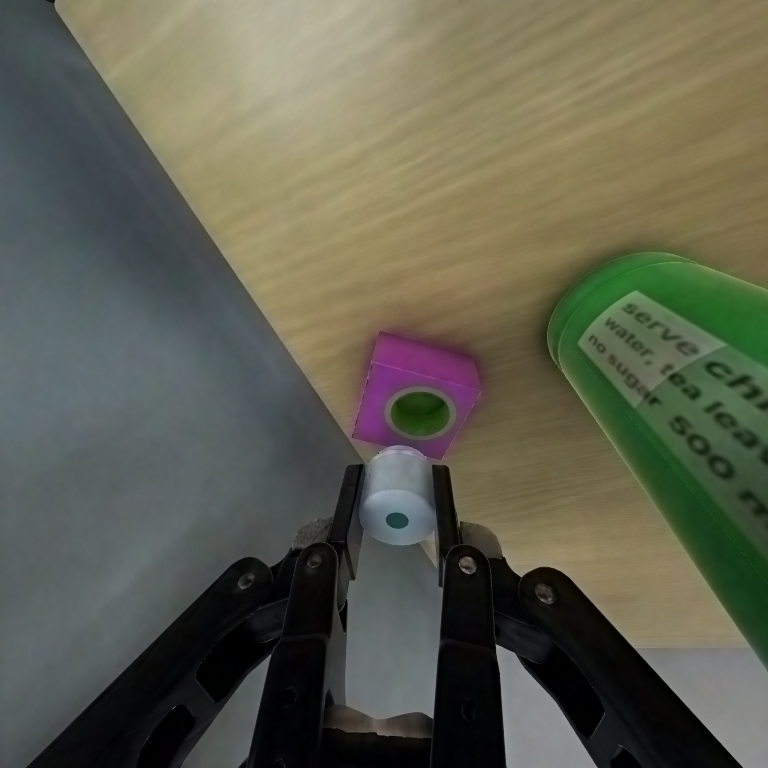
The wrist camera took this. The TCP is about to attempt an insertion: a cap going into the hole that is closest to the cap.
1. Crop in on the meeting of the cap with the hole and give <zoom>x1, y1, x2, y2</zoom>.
<zoom>310, 370, 530, 590</zoom>
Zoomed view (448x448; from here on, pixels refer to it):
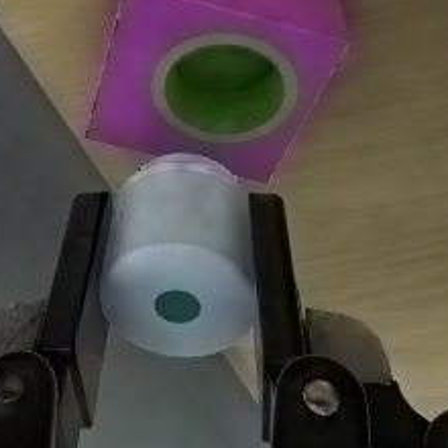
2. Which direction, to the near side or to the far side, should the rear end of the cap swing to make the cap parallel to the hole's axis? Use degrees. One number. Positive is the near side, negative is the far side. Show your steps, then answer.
Leading end at (185, 198)
20 mm back along its center line: (180, 269)
If it were straight, that would be at (179, 280)
The difference has a component of 9.7 px to the near side
At about 2.91 px/mm, that's 9.7 / 2.91 = 3.3 mm
Its rear end leans asin(3.3 / 20) = 9° that way, so its leading end points to the far side
=> -9
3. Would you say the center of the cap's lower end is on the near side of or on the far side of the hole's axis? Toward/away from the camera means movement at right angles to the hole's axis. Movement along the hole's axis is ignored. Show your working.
Leading end at (185, 198), hole at (223, 91)
Gap along the axis ≈ 32.4 mm
Pushed straight in, it lands at (191, 100)
Its miss has a component of 9.7 px to the far side
Scale that way ≈ 2.81 px/mm
Offset = 9.7 / 2.81 = 3.5 mm
=> far side
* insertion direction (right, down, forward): [0.10, -0.59, 0.80]
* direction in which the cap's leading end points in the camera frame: [0.10, -0.45, 0.89]
